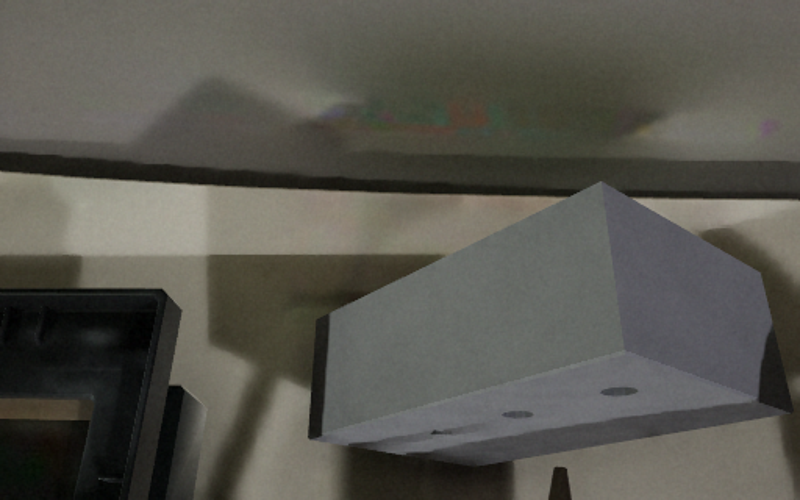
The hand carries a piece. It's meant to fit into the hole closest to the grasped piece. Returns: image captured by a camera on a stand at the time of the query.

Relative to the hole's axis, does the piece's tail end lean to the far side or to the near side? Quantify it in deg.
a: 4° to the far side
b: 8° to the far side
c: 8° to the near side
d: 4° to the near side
c
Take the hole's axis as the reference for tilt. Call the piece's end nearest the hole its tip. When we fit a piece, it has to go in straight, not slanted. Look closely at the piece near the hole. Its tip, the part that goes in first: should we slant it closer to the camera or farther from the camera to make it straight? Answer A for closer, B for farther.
A
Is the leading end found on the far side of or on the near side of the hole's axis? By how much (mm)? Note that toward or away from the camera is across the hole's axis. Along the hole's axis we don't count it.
1.5 mm to the near side
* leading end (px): (560, 468)
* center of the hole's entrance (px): (518, 414)
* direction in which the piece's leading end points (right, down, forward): [0.13, -0.83, 0.54]
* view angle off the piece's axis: 73°
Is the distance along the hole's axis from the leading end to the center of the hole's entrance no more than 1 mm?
no
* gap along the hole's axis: 10.8 mm
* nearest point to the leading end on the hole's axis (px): (521, 470)
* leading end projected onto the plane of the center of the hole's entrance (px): (555, 411)
